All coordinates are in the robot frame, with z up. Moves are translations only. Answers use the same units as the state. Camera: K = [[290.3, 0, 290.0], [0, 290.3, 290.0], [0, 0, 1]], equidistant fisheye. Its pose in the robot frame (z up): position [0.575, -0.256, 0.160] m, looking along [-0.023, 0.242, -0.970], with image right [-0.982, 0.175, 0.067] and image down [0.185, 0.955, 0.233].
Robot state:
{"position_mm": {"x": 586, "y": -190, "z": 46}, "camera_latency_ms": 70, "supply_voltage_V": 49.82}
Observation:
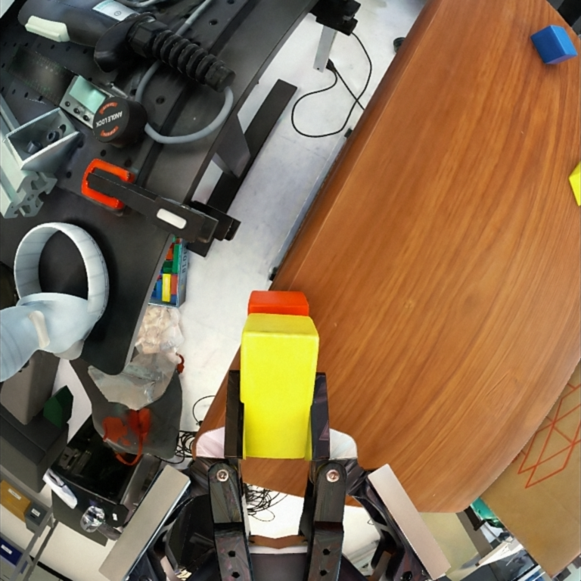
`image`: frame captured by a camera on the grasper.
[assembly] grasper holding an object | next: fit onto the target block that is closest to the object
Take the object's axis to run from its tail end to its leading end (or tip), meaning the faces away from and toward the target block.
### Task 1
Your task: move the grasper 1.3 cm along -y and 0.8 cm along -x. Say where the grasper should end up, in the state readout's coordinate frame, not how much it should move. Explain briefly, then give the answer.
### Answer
Now at {"x": 586, "y": -190, "z": 46}
Move by {"x": -8, "y": -13, "z": 0}
x: 586 - 8 = 578
y: -190 - 13 = -203
z: 46 + 0 = 46
So: {"x": 578, "y": -203, "z": 46}
